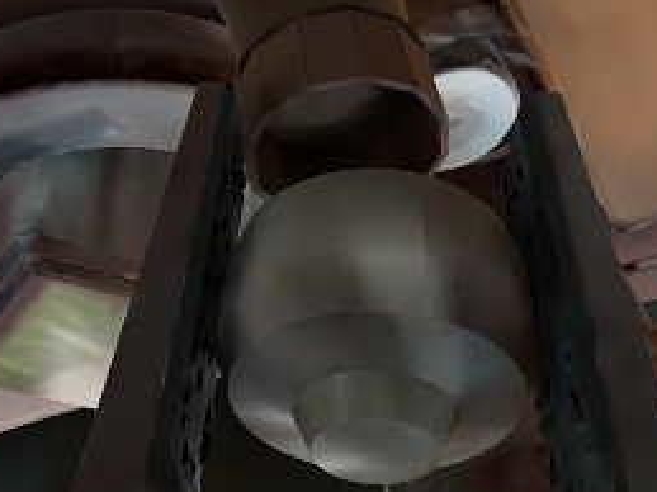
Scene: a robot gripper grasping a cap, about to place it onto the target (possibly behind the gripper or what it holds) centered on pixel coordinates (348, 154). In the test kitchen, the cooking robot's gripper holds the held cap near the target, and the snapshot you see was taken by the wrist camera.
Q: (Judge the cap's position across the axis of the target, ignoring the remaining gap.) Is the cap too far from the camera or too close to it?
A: Too close to the camera, by 3 mm.

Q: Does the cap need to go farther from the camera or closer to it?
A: Farther from the camera, by 3 mm.

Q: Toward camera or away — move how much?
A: 3 mm away from the camera.

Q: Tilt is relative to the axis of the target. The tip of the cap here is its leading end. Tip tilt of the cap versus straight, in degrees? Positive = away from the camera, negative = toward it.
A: +5°

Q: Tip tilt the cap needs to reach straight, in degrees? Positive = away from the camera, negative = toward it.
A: -5°

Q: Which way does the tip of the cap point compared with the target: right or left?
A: Right

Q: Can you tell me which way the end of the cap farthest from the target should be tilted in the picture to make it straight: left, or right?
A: Right

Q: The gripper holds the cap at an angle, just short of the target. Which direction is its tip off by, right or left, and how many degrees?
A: Right, 10 degrees
